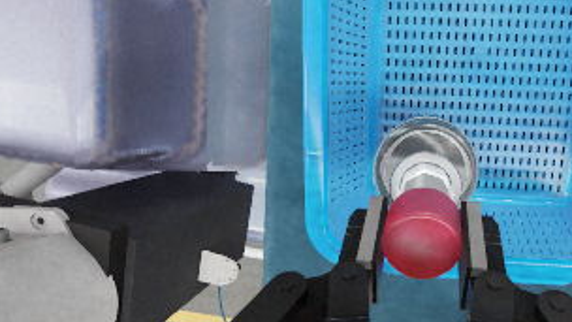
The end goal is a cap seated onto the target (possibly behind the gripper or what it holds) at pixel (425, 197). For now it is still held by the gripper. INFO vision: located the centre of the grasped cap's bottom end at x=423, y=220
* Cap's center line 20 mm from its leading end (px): x=421, y=247
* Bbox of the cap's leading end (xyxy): [387, 187, 460, 250]
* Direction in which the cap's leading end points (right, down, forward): [0.10, -0.47, 0.88]

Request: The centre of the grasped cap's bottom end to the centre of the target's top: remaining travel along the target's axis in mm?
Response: Can't tell exactly when looking along the axis: about 0 to 15 mm. A side view would help.
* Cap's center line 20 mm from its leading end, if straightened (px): x=423, y=234
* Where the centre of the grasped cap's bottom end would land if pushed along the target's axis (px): x=423, y=214

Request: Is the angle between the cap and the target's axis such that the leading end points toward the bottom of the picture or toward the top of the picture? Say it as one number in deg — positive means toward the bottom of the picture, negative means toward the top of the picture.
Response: -15.0

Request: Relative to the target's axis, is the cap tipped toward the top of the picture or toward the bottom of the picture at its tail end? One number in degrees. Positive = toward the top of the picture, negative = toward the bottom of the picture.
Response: -15.0

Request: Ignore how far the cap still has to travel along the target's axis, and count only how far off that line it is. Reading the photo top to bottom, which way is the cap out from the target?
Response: Toward the bottom

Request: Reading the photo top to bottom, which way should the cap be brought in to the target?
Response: Toward the top

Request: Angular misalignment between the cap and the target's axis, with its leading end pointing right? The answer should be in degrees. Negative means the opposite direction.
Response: +1.7

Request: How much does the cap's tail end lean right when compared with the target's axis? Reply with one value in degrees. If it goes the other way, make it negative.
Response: -1.7
